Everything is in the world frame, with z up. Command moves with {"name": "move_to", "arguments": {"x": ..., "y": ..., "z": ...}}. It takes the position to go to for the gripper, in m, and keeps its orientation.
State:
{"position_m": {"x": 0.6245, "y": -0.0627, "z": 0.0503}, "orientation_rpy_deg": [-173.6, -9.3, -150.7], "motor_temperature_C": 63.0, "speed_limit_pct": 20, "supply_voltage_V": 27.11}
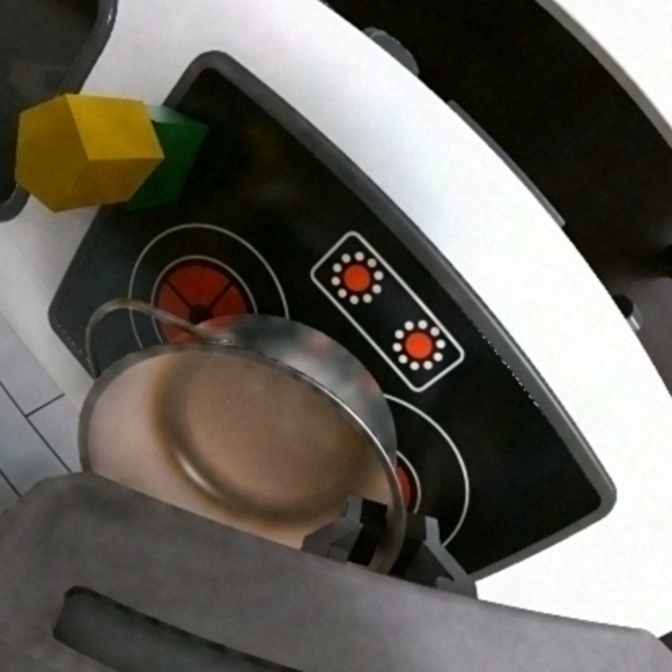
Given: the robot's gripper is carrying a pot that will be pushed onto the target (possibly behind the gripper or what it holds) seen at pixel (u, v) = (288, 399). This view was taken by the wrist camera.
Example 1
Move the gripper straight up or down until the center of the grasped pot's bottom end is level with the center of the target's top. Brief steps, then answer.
Now at {"x": 0.6245, "y": -0.0627, "z": 0.0503}
Move by {"x": 0.0000, "y": 0.0000, "z": -0.0241}
x: 0.6245 + 0.0000 = 0.6245
y: -0.0627 + 0.0000 = -0.0627
z: 0.0503 - 0.0241 = 0.0262
=> {"name": "move_to", "arguments": {"x": 0.6245, "y": -0.0627, "z": 0.0262}}
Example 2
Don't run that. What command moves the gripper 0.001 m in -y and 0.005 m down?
{"name": "move_to", "arguments": {"x": 0.6245, "y": -0.0637, "z": 0.0453}}
